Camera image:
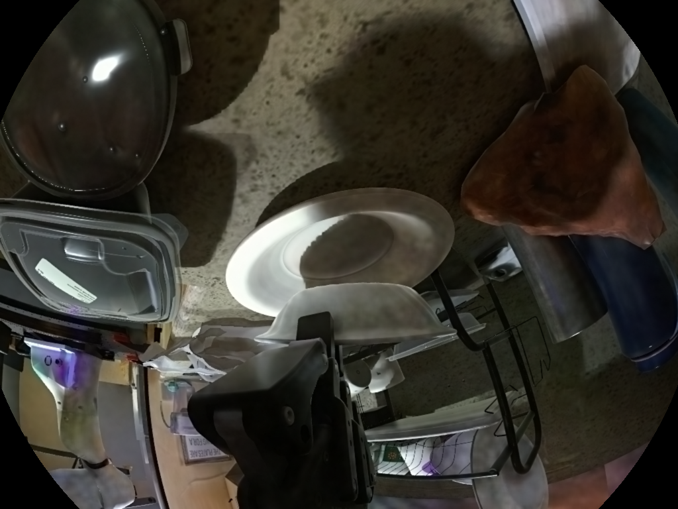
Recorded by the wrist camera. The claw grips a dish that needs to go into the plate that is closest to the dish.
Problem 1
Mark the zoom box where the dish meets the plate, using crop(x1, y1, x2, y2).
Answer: crop(140, 40, 520, 420)
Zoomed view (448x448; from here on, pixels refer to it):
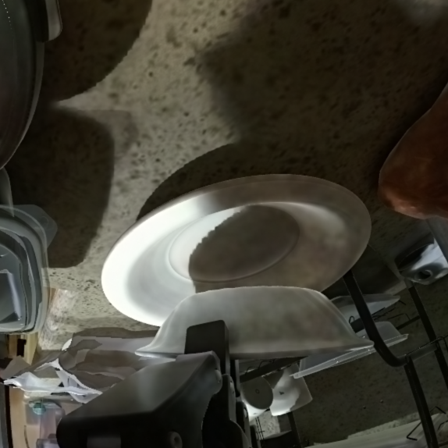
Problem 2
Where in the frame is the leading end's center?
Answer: (252, 298)
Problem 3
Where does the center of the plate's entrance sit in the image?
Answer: (244, 283)
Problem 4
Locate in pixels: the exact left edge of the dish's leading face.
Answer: (187, 300)
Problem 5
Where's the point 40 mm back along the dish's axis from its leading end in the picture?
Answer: (254, 348)
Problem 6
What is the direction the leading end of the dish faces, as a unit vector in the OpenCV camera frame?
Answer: [-0.02, -0.95, 0.31]
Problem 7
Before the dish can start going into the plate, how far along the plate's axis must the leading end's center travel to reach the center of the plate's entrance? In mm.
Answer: 16 mm
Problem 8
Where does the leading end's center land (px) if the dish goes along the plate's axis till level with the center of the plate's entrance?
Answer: (248, 281)
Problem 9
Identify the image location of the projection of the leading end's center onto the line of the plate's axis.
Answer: (249, 300)
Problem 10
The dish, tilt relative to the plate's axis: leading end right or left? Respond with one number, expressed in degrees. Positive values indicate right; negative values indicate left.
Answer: 13
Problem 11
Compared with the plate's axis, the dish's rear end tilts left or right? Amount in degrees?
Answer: left, 13°
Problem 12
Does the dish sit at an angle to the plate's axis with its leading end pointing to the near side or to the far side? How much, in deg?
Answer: near side, 12°
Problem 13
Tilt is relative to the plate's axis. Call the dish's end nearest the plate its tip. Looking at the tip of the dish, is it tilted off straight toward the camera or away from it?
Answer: Toward
